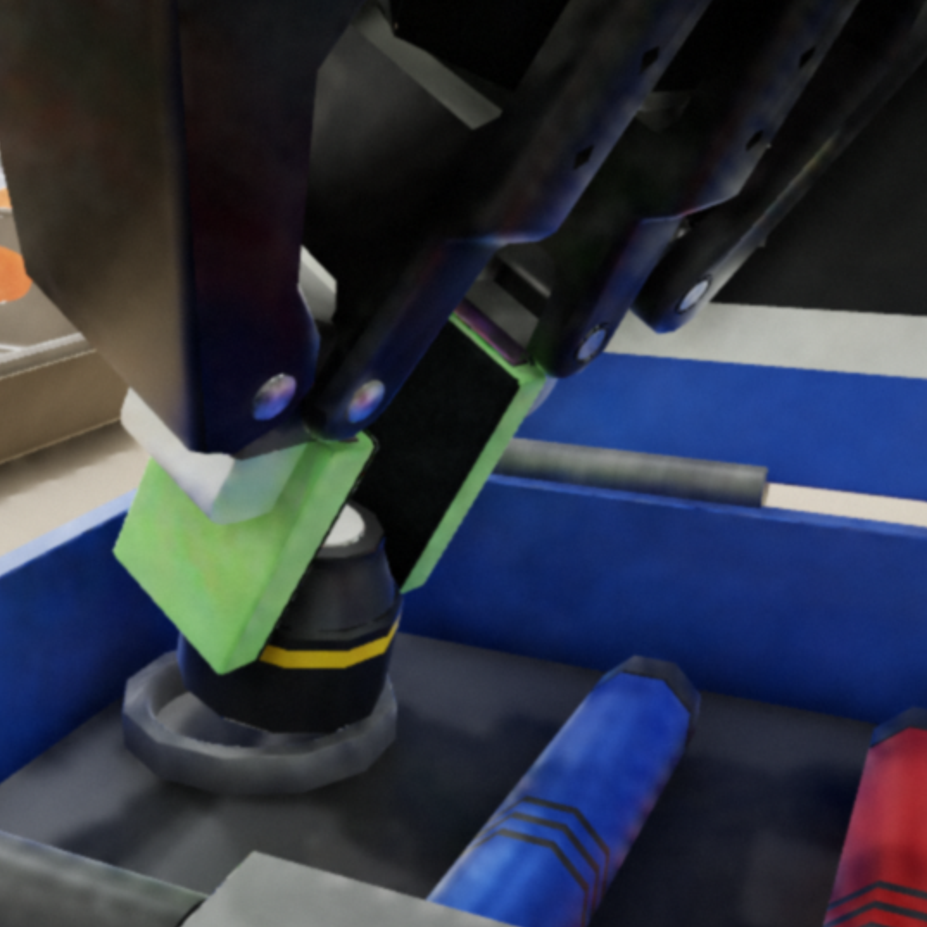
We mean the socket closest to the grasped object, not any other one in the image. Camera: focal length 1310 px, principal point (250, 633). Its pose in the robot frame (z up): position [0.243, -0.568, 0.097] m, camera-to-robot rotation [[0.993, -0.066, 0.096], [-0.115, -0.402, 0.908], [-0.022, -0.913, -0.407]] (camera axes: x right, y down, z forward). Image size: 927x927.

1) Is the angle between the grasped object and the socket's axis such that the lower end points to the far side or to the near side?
far side

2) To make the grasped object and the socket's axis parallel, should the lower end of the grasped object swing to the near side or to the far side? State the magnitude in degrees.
7.9° to the near side

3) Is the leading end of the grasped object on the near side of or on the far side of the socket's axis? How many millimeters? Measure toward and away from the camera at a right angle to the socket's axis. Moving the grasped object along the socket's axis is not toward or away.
3 mm to the near side

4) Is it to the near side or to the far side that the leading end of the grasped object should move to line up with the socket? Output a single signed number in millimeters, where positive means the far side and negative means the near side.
3

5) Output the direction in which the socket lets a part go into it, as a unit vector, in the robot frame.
[0.00, 0.00, -1.00]

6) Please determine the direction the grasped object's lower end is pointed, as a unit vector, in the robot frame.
[-0.14, 0.15, -0.98]

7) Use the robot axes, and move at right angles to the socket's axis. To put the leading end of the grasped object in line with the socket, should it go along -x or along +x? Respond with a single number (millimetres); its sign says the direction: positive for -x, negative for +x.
3

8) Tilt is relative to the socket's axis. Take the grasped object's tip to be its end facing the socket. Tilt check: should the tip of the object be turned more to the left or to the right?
right

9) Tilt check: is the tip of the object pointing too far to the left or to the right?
left

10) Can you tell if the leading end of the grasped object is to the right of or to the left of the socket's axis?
right

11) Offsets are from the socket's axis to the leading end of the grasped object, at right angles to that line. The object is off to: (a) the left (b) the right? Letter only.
b

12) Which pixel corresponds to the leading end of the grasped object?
(279, 676)

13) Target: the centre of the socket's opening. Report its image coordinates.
(258, 690)

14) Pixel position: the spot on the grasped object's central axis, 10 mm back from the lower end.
(290, 615)

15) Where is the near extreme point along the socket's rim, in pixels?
(258, 745)

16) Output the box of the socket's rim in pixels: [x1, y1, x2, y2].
[147, 644, 369, 744]

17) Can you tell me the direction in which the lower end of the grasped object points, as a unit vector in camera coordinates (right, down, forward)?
[-0.13, 0.84, 0.53]

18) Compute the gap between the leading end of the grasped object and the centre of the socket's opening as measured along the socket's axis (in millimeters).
4

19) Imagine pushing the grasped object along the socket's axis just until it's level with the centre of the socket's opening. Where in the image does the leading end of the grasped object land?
(279, 700)

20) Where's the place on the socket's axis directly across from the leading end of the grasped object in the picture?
(257, 667)
